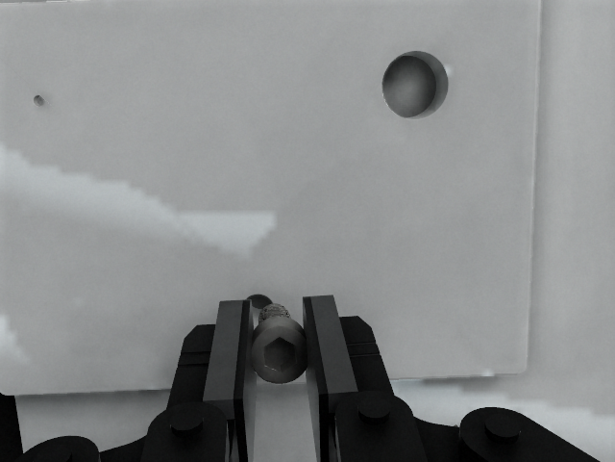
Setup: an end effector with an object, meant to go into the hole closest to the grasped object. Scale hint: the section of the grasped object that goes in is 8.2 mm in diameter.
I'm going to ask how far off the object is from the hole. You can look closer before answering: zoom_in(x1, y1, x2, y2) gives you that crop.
zoom_in(230, 260, 370, 400)
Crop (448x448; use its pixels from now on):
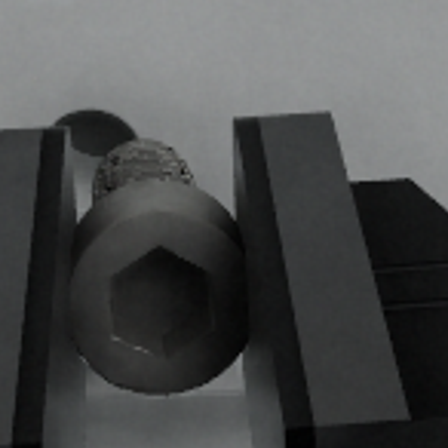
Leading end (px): [143, 189]
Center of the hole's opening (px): [90, 161]
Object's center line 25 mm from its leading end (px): [159, 289]
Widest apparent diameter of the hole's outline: 104 px
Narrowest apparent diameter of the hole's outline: 97 px
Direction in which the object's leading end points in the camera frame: [-0.10, -0.13, 0.99]
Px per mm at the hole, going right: 11.6
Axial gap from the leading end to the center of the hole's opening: 11.8 mm
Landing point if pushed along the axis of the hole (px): [149, 140]
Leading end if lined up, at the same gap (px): [79, 210]
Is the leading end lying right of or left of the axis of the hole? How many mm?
Right, 4.8 mm
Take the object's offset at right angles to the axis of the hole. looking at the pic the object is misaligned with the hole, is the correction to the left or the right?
to the left
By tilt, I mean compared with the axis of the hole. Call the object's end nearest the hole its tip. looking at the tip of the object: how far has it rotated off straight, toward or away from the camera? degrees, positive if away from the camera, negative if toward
+5.6°
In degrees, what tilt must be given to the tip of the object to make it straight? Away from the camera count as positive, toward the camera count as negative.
-5.6°
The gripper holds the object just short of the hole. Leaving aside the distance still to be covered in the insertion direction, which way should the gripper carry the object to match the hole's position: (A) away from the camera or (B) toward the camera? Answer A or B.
A
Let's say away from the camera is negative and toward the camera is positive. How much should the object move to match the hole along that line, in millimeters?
-2.7 mm
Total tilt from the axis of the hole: 7.0°
